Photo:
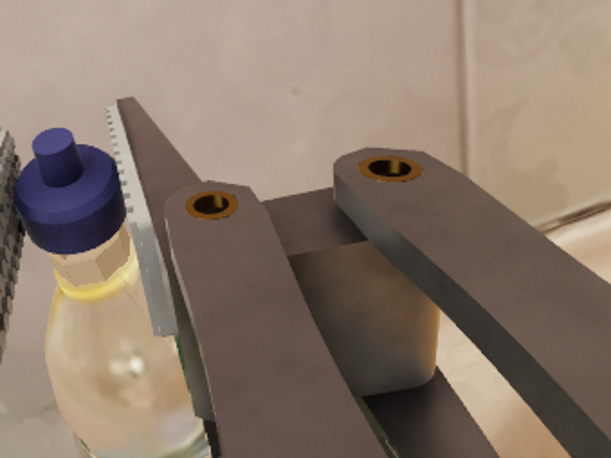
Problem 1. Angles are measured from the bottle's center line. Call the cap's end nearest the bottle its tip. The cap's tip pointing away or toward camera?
away
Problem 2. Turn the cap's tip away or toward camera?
toward
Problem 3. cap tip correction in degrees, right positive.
6
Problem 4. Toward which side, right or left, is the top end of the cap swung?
right
